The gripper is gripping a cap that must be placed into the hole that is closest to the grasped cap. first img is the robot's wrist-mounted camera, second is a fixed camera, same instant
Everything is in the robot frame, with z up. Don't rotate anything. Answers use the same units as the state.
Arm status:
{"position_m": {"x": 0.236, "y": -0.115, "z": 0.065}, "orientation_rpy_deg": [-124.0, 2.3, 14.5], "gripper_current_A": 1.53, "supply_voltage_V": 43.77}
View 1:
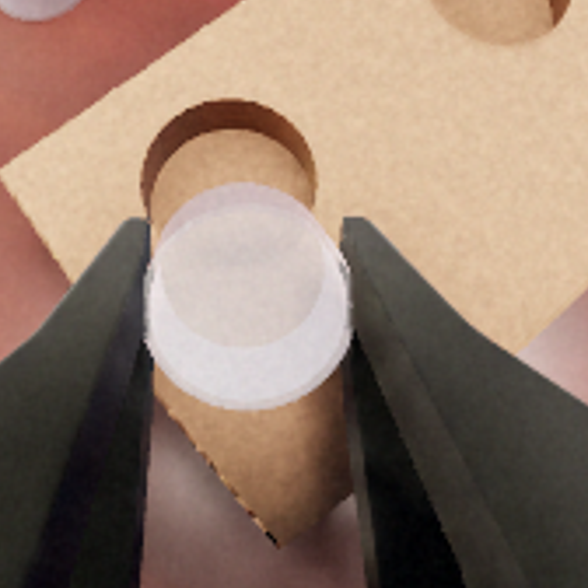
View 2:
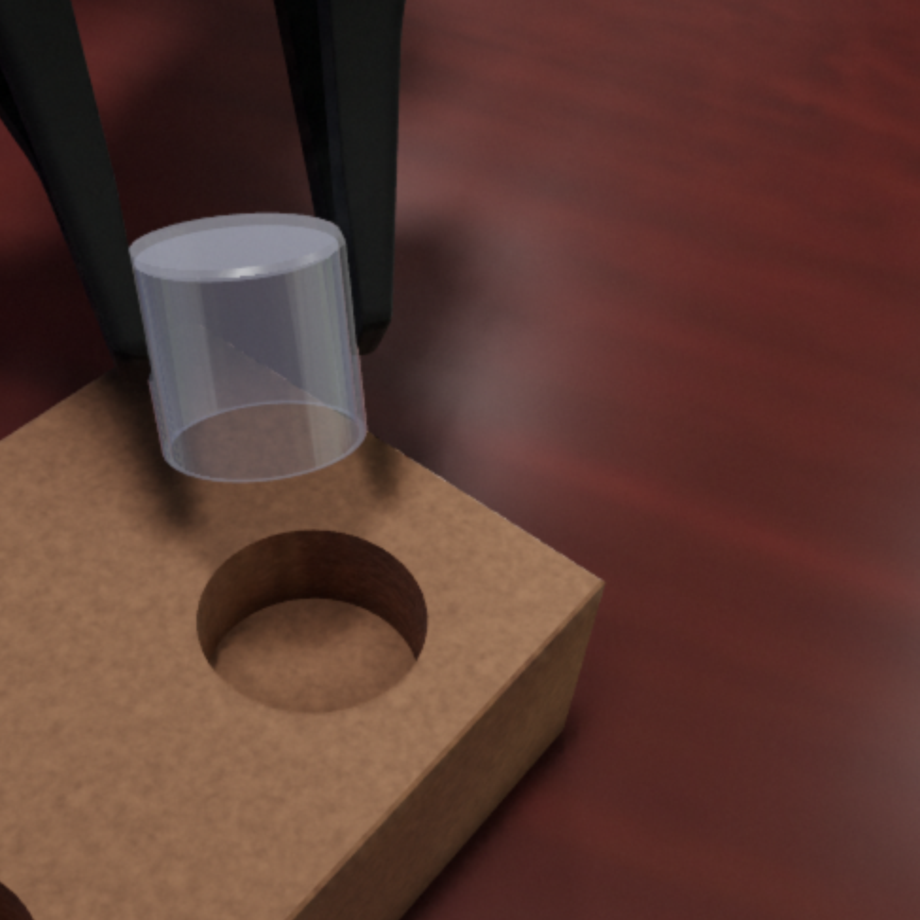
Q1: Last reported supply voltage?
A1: 43.77 V

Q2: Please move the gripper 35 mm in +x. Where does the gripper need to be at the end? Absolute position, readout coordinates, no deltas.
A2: {"x": 0.271, "y": -0.115, "z": 0.065}
